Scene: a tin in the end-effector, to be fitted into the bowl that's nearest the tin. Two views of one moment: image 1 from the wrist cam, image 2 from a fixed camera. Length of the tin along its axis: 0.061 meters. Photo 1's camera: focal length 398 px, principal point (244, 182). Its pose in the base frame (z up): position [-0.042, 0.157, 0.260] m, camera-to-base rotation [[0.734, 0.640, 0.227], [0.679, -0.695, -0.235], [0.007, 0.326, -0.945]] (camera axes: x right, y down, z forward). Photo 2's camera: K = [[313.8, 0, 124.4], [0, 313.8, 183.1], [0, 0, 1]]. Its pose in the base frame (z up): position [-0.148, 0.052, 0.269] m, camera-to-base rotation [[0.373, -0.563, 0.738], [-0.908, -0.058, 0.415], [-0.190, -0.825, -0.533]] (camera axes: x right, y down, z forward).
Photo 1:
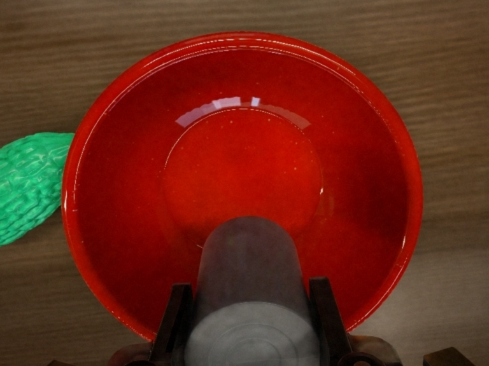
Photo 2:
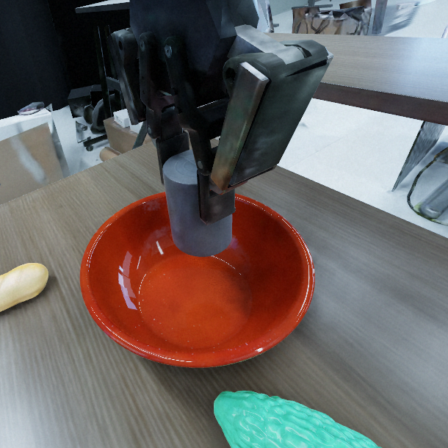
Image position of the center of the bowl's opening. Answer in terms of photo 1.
(242, 224)

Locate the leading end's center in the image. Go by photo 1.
(249, 258)

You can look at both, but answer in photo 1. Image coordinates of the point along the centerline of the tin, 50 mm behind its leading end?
(252, 337)

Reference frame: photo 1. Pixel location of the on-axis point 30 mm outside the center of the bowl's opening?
(243, 258)

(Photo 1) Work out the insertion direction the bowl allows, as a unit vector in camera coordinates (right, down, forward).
[-0.01, -0.33, 0.95]

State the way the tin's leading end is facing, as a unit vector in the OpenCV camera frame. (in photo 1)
[0.00, -0.34, 0.94]

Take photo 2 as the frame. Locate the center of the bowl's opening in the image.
(186, 250)

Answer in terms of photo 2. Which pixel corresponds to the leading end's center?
(201, 235)

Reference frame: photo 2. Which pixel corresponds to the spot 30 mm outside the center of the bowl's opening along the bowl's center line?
(183, 218)

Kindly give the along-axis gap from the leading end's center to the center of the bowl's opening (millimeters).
4.9 mm

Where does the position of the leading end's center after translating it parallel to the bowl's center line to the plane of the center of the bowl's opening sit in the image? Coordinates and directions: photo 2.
(201, 240)

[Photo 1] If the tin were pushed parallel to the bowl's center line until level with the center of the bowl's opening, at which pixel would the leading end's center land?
(249, 253)

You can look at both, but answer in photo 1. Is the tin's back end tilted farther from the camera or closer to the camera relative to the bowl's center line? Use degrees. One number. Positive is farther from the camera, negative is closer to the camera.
+1

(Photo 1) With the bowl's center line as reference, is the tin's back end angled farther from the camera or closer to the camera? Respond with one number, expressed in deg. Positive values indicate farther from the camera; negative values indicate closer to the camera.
+1

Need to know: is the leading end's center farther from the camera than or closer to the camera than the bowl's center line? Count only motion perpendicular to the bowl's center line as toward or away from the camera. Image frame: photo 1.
Farther

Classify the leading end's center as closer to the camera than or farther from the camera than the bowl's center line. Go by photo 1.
Farther

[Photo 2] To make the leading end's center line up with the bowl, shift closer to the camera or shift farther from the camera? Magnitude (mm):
Closer, 9.4 mm

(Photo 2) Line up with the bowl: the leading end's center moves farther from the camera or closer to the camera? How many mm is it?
Closer, 9.4 mm
